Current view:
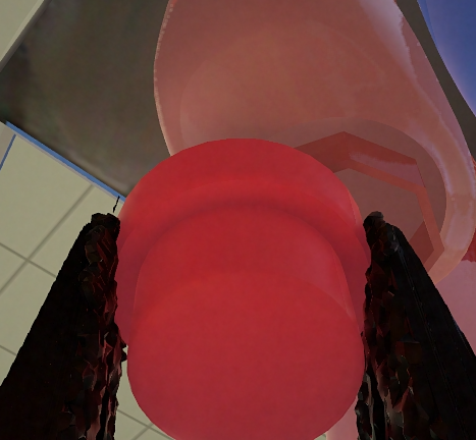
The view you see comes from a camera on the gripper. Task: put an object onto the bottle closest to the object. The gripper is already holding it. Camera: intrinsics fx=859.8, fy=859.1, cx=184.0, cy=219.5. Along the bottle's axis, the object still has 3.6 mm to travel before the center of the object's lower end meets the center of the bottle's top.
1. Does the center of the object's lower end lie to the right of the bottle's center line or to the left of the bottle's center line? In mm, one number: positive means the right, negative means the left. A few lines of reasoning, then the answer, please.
Leading end at (238, 255), bottle at (338, 248)
Gap along the axis ≈ 3.6 mm
Pushed straight on, it lands at (237, 240)
Its miss has a component of 99.3 px to the left
Scale that way ≈ 6.85 px/mm
Offset = 99.3 / 6.85 = 14.5 mm
Final answer: -14.5
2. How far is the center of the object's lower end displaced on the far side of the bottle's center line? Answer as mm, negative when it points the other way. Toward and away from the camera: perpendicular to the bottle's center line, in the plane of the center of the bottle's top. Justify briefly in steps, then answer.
Leading end at (238, 255), bottle at (338, 248)
Gap along the axis ≈ 3.6 mm
Pushed straight on, it lands at (237, 240)
Its miss has a component of 18.7 px nearer to the camera
Scale that way ≈ 5.43 px/mm
Offset = 18.7 / 5.43 = 3.4 mm
Final answer: -3.4
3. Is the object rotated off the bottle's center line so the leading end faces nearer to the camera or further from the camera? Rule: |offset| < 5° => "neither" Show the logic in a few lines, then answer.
Leading end at (238, 255)
20 mm back along its center line: (243, 338)
If it were straight, that would be at (241, 352)
The difference has a component of 13.5 px nearer to the camera
At about 5.95 px/mm, that's 13.5 / 5.95 = 2.3 mm
Its rear end leans asin(2.3 / 20) = 7° that way, so its leading end points further from the camera
Final answer: Further
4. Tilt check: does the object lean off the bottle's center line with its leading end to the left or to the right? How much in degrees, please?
Left, 1°
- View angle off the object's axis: 31°
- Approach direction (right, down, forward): [0.03, -0.58, 0.82]
